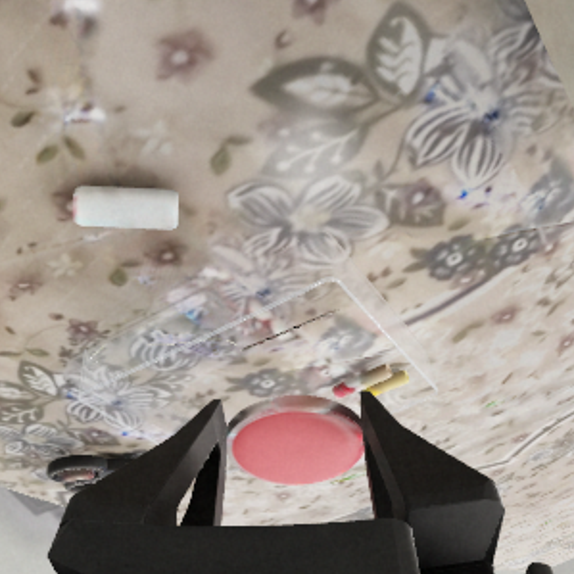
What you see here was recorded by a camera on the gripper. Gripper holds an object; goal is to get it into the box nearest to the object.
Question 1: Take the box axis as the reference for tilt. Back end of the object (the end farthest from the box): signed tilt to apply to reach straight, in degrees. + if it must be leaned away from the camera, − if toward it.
9°
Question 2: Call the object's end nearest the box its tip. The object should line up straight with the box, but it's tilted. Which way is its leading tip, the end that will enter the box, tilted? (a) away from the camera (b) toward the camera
a
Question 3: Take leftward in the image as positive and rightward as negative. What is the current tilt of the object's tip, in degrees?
-4°
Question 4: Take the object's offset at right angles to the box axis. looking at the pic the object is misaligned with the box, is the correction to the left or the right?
to the left
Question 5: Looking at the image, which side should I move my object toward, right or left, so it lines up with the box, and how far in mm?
Left, 9 mm
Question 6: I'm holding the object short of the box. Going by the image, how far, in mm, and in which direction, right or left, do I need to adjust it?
9 mm, left
